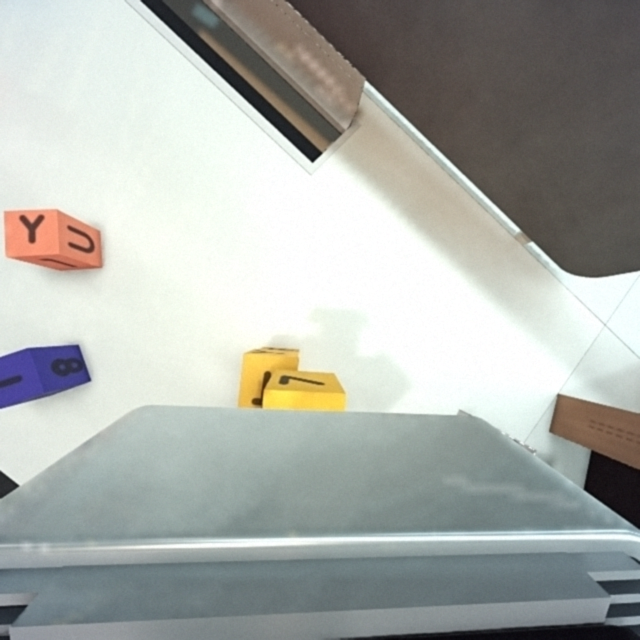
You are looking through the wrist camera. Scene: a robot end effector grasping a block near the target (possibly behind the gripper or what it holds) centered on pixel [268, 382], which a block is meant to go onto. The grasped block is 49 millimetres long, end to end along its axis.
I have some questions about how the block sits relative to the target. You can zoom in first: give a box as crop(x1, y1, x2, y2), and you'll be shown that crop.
crop(220, 300, 410, 490)
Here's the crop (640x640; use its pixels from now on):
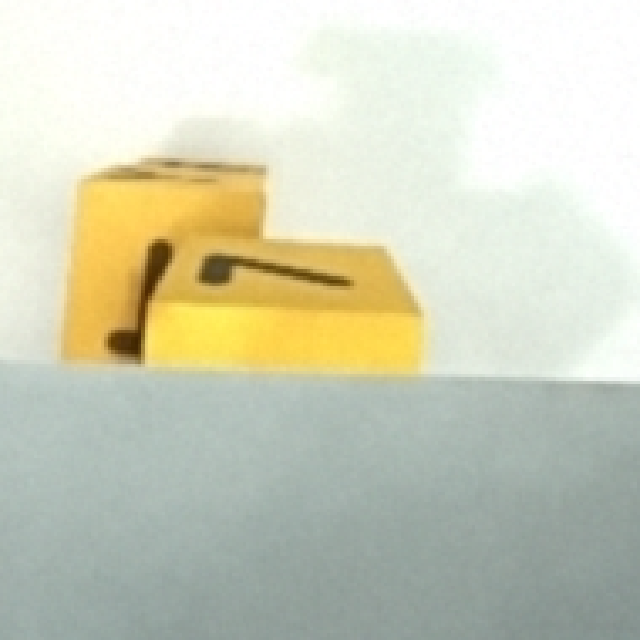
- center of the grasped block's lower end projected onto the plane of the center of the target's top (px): (278, 318)
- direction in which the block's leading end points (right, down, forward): [-0.08, 0.00, 1.00]
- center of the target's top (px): (163, 279)
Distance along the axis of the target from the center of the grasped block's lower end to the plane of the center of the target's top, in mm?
Can't tell exactly at this size: probably 1 to 22 mm. A closer look would settle it.
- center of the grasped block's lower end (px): (279, 339)
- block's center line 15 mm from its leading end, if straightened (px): (280, 362)
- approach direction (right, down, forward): [-0.10, 0.05, 0.99]
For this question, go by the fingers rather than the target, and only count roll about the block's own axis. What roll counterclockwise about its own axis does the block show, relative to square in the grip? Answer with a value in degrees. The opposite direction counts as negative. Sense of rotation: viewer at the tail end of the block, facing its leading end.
0
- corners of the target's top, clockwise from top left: (78, 178), (265, 193), (247, 378), (57, 368)
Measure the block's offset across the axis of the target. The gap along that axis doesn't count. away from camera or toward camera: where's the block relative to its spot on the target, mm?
away from camera, 4.1 mm
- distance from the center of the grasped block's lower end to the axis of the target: 32.6 mm
